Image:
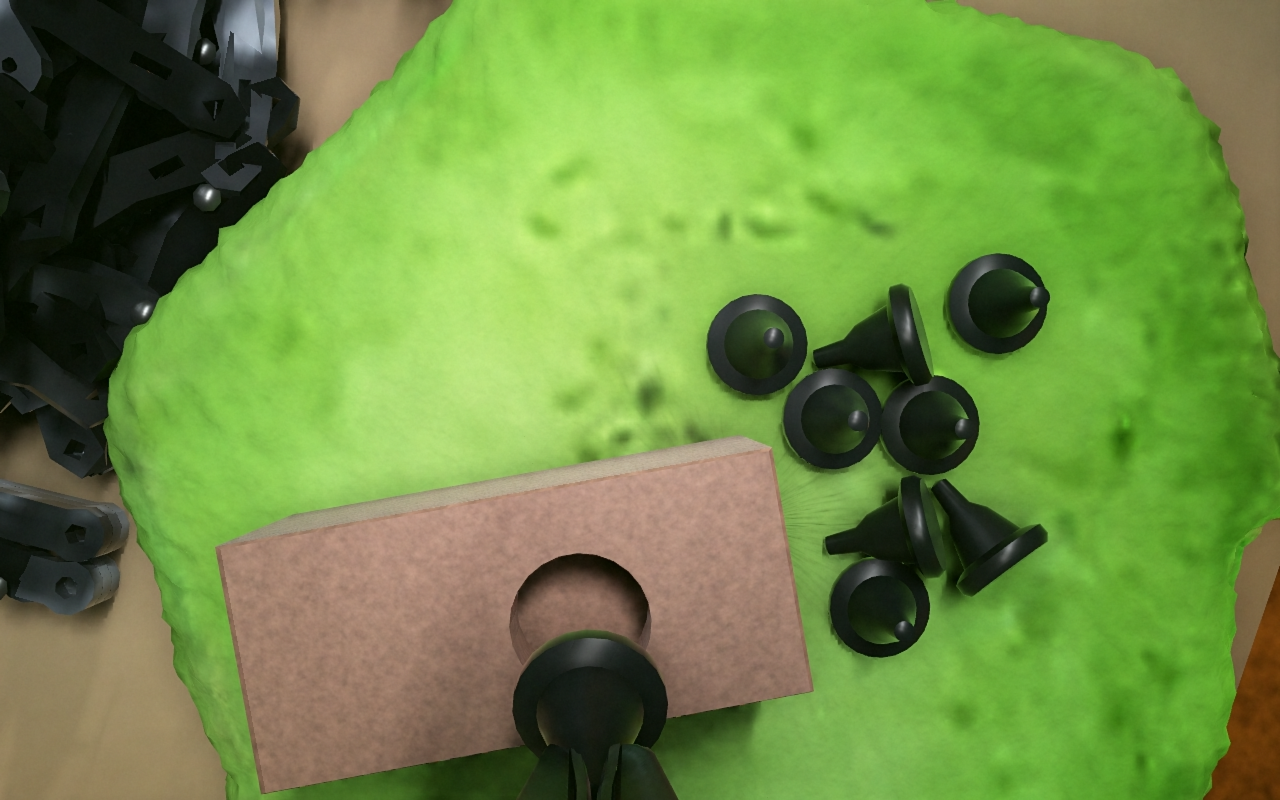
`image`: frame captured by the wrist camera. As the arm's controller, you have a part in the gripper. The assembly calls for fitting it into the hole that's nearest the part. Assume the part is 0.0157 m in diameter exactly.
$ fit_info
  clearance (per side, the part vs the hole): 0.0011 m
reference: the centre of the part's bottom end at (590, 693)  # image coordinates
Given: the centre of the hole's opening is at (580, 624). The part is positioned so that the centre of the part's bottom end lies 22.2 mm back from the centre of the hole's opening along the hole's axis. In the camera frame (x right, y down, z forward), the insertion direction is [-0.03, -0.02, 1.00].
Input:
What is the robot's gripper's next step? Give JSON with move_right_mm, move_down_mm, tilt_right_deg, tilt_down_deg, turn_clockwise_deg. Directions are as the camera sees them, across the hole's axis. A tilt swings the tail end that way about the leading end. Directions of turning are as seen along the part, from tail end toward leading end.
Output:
{"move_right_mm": -1.7, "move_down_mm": -1.8, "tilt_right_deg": 0, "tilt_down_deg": -15, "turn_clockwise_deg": 0}
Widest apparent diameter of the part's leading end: 152 px
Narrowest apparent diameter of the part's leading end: 134 px
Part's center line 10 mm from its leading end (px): (589, 751)
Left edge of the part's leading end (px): (514, 693)
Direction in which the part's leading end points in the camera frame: [-0.03, -0.27, 0.96]
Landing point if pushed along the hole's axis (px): (593, 637)
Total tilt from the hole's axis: 15°
